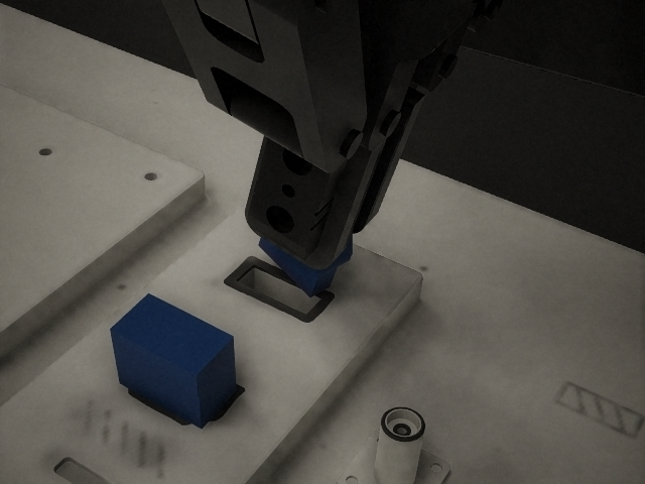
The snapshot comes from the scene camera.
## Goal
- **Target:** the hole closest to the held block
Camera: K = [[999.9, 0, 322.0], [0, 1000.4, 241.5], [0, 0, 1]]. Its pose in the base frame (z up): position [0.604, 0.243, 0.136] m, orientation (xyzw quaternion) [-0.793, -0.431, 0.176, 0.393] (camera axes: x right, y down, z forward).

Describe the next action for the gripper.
Tilt the held block's rear end 11° left and 7° away from the camera, pivoting on its bottom. Twist it 13° counterclockwise, as seen from its rear end. Move the held block 3.0 mm left and 4.7 mm toward the camera. Then guide it straight in.
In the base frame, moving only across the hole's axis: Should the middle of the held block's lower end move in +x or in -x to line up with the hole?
+x
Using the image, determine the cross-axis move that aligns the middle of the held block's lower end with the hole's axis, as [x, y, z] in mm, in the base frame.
[2.1, -5.2, 0.0]
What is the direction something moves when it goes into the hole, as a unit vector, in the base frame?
[0.00, 0.00, -1.00]
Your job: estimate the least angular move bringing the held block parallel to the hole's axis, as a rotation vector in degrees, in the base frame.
[5, -12, 0]
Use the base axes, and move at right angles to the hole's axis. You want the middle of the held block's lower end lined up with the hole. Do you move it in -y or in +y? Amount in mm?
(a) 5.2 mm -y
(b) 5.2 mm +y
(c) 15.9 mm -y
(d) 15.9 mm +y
a
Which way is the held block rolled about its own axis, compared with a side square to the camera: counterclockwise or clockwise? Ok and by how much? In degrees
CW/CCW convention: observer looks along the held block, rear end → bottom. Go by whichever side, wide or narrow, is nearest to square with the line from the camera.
clockwise, 33°
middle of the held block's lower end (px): (293, 265)
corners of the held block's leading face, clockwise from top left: (257, 245), (277, 235), (329, 286), (310, 298)
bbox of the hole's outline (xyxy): [235, 263, 324, 314]
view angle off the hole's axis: 48°
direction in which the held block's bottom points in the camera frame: [-0.25, 0.67, 0.70]
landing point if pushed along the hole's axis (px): (293, 275)
